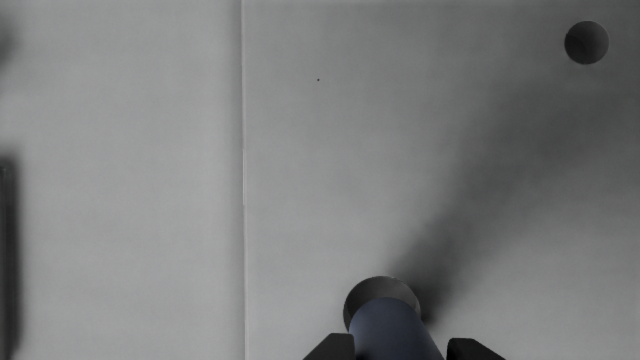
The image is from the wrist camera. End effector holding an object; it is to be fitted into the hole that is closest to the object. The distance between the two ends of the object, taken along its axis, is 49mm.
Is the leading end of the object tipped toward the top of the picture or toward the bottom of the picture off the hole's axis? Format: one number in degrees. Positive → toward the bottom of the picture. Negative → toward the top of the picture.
1

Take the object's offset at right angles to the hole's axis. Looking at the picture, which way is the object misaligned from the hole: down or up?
Down

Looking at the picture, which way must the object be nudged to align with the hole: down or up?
Up

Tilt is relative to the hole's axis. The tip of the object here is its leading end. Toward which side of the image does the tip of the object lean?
Left

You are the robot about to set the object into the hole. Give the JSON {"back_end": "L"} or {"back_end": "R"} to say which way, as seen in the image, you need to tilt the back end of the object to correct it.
{"back_end": "L"}
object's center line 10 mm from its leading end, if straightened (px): [387, 347]
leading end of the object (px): [386, 333]
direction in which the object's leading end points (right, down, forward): [0.02, 0.00, 1.00]
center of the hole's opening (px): [381, 314]
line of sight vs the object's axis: 14°

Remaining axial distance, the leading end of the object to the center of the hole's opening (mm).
Can't tell exactly when looking along the axis: about 1 to 17 mm. A look from the side would help.
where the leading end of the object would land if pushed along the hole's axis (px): [385, 328]
